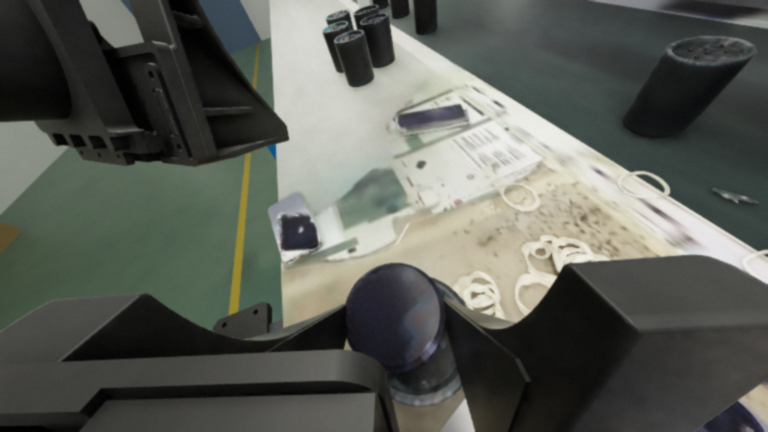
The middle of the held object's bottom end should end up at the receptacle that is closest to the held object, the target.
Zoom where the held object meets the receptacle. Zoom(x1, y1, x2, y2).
zoom(310, 212, 530, 432)
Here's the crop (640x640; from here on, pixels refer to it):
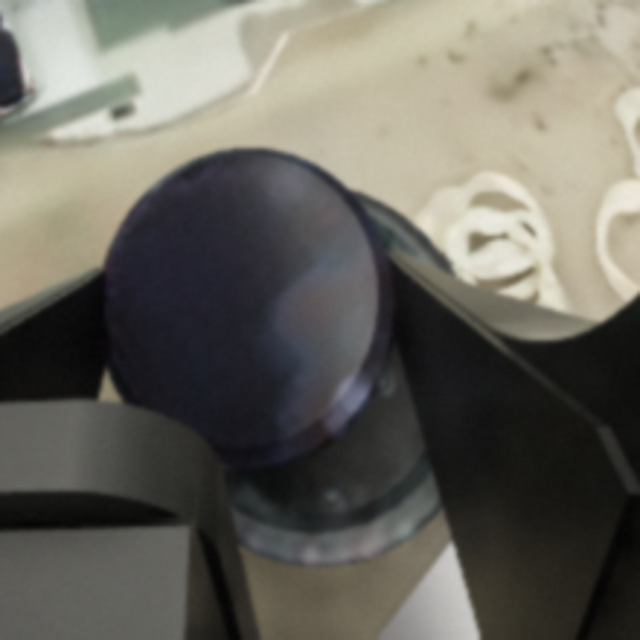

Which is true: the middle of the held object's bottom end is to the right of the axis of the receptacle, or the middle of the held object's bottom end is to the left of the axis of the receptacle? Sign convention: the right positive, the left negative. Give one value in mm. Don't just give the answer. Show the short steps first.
Bottom at x=249, y=300, receptacle at x=300, y=344
Gap along the axis ≈ 8.6 mm
Pushed straight in, it lands at x=256, y=310
Its miss has a component of 42.5 px to the left
Scale that way ≈ 4.66 px/mm
Offset = 42.5 / 4.66 = 9.1 mm
Answer: -9.1

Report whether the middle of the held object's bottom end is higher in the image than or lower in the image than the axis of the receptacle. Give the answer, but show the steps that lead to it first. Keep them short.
Bottom at x=249, y=300, receptacle at x=300, y=344
Gap along the axis ≈ 8.6 mm
Pushed straight in, it lands at x=256, y=310
Its miss has a component of 36.1 px toward the top of the picture
Scale that way ≈ 5.07 px/mm
Offset = 36.1 / 5.07 = 7.1 mm
Answer: higher

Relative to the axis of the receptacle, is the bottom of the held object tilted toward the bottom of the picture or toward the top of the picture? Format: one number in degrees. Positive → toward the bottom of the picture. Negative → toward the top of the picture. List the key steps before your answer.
Bottom at x=249, y=300
10 mm back along its center line: x=239, y=288
If it were straight, that would be at x=240, y=287
The difference has a component of 0.9 px toward the bottom of the picture
At about 5.33 px/mm, that's 0.9 / 5.33 = 0.2 mm
Its upper end leans asin(0.2 / 10) = 1° that way, so its bottom points toward the top of the picture
Answer: -1
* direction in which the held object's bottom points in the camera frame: [0.23, 0.57, 0.79]
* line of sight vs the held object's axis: 17°
